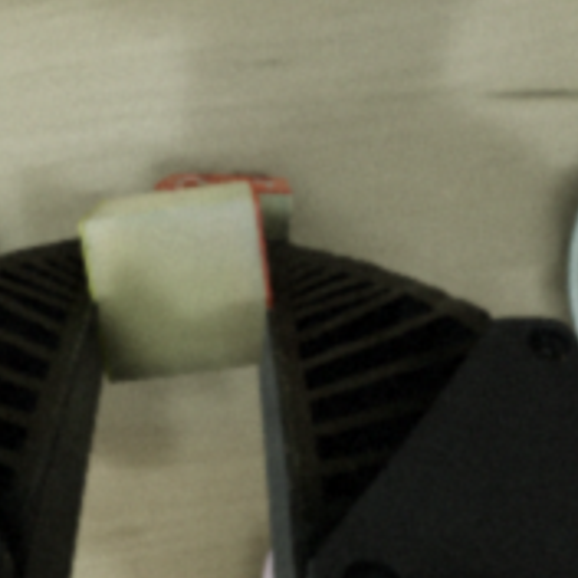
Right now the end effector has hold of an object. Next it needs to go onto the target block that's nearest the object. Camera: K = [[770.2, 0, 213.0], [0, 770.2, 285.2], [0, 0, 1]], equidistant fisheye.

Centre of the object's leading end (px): [186, 259]
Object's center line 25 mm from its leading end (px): [181, 288]
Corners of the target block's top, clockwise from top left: [153, 185], [292, 189], [286, 329], [152, 324]
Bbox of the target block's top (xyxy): [152, 185, 292, 329]
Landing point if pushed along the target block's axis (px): [190, 252]

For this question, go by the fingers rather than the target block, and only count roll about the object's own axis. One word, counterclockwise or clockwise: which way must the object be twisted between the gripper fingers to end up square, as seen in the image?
clockwise

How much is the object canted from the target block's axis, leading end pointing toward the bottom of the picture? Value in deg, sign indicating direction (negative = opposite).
0

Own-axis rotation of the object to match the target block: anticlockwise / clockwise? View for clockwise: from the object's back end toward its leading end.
Clockwise

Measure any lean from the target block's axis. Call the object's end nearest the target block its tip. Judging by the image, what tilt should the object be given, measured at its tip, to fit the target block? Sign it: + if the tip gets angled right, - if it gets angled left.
3°

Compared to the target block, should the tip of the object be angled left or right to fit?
Right.
